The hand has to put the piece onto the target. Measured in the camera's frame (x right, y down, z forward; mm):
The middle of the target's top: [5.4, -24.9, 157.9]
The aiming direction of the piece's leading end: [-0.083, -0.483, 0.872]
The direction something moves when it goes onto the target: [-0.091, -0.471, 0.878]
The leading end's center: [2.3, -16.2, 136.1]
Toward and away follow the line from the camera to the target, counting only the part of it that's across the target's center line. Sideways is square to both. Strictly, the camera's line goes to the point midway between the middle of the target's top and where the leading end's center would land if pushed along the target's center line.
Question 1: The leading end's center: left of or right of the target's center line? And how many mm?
left, 4.1 mm
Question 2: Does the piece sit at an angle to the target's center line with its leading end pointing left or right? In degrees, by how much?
right, 1°
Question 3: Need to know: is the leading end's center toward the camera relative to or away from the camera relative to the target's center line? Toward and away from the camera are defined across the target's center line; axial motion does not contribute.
toward
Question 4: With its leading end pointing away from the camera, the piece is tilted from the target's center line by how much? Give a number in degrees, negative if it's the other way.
-1
